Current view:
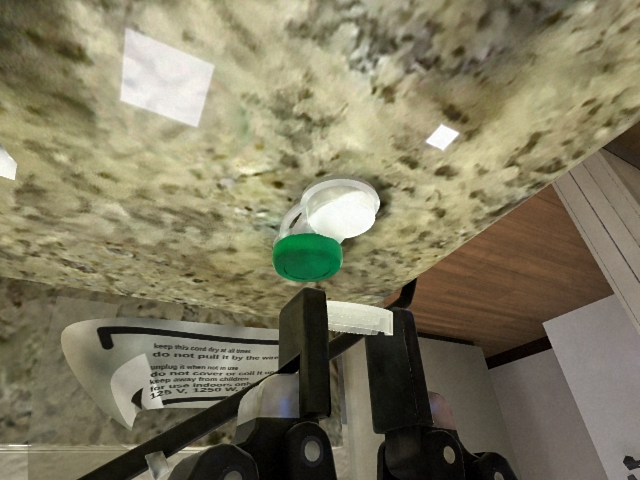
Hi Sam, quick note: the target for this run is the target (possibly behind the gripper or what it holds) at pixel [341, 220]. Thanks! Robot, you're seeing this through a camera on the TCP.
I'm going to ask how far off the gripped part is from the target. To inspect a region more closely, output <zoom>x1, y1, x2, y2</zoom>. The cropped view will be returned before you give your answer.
<zoom>190, 130, 420, 360</zoom>
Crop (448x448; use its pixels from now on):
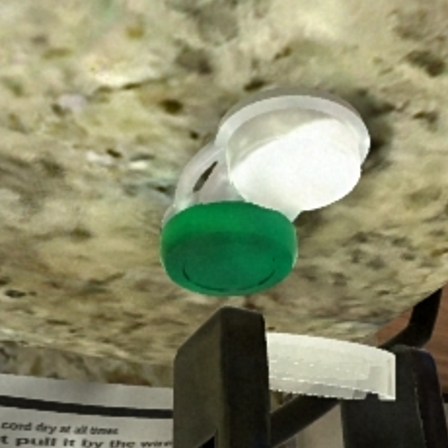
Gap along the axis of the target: 34.5 mm

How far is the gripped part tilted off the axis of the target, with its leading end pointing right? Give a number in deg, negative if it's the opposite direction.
12
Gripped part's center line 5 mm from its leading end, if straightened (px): (309, 373)
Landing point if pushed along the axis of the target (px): (292, 193)

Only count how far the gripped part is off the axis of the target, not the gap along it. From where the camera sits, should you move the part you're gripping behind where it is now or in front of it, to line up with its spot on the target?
In front

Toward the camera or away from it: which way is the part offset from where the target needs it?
Away

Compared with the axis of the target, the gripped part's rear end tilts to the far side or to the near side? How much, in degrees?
17 degrees to the far side
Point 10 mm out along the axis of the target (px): (298, 217)
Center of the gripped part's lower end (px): (306, 347)
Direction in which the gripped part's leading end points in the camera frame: [0.13, -0.95, 0.29]
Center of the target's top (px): (294, 176)
